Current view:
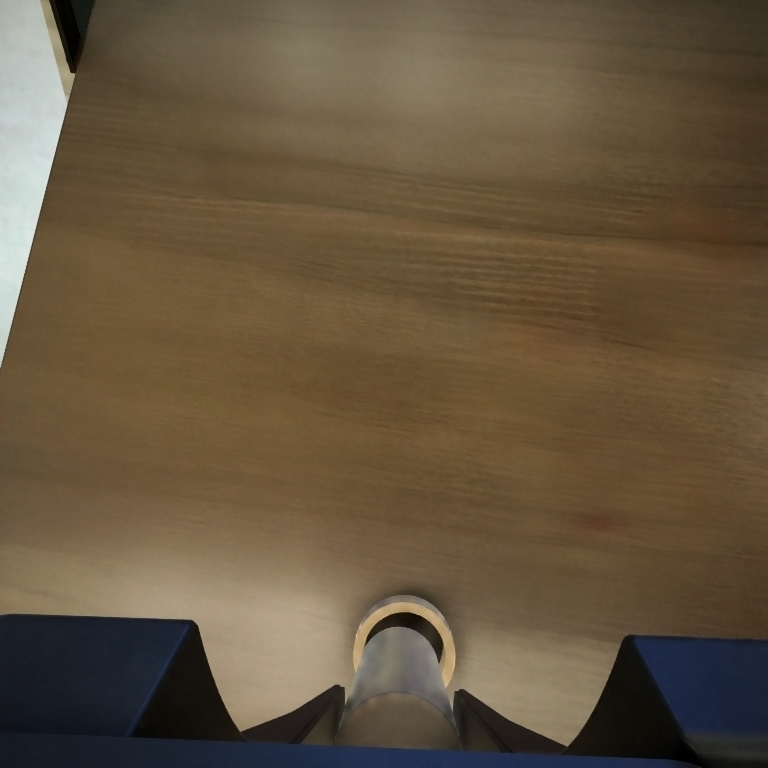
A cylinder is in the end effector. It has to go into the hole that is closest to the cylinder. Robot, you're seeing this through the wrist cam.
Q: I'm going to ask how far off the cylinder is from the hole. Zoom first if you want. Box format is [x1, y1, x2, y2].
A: [280, 518, 530, 768]
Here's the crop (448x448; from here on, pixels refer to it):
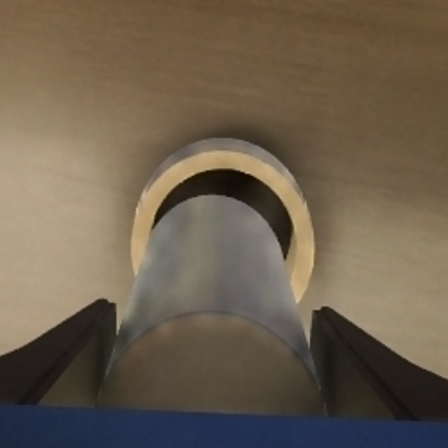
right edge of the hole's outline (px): (296, 246)
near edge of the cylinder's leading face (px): (212, 193)
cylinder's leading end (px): (213, 270)
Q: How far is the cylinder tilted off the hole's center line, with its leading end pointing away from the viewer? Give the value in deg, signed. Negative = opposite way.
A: 5
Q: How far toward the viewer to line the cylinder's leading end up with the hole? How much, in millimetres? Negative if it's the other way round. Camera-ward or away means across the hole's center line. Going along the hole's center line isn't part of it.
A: 0.4
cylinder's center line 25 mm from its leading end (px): (213, 303)
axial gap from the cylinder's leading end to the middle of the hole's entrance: 14.7 mm
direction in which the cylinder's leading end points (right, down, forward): [0.03, 0.25, 0.97]
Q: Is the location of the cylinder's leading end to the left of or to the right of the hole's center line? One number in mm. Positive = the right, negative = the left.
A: -2.1
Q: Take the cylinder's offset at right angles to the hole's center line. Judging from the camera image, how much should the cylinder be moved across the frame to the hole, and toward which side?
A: 2.1 mm toward the right
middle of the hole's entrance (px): (222, 246)
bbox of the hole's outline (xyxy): [149, 169, 296, 325]
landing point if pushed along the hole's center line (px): (213, 248)
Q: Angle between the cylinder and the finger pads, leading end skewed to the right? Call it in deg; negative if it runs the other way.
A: 0
